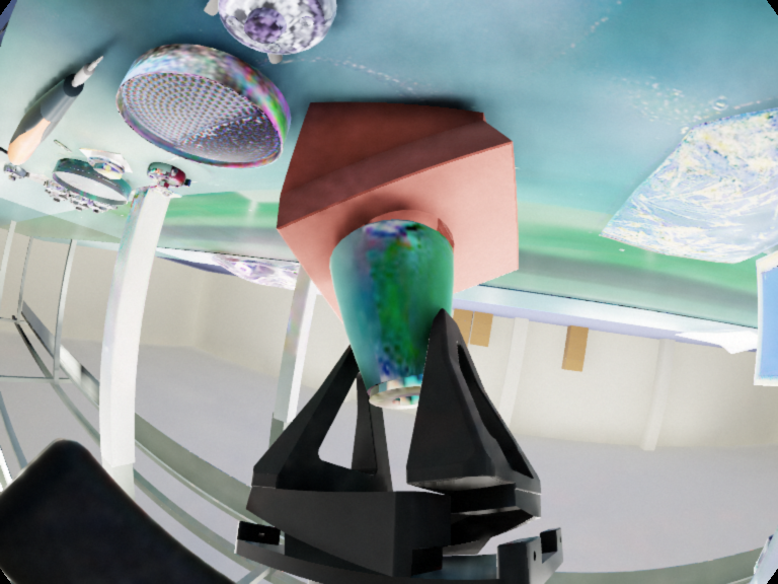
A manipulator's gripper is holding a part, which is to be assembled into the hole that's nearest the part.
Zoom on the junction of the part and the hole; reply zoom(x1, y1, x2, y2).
zoom(190, 130, 550, 490)
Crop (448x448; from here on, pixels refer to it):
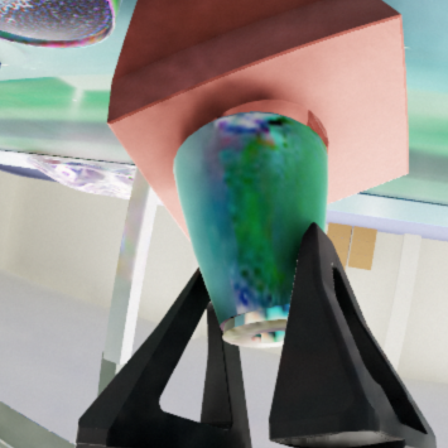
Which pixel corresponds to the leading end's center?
(250, 161)
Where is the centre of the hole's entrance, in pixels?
(259, 161)
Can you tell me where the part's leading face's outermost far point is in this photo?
(265, 200)
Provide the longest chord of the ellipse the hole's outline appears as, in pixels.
146 px
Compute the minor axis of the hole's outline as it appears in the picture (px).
107 px
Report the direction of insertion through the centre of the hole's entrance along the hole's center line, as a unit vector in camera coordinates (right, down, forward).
[-0.21, -0.71, 0.67]
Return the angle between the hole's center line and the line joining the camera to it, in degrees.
43°
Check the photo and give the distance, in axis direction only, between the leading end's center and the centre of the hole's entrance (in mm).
8 mm
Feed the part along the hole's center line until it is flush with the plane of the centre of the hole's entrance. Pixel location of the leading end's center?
(246, 149)
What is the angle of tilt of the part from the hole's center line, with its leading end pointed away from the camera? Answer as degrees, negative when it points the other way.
-7
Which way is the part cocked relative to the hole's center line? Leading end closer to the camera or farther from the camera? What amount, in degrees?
closer, 7°
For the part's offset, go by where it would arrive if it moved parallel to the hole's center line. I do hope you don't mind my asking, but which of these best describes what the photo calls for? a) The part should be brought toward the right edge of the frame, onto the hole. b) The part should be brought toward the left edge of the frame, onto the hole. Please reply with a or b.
a
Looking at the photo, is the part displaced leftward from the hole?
Yes
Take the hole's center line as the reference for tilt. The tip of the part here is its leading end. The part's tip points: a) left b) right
b
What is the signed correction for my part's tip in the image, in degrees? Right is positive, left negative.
-10°
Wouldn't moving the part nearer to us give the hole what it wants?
No
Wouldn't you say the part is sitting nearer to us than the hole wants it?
Yes
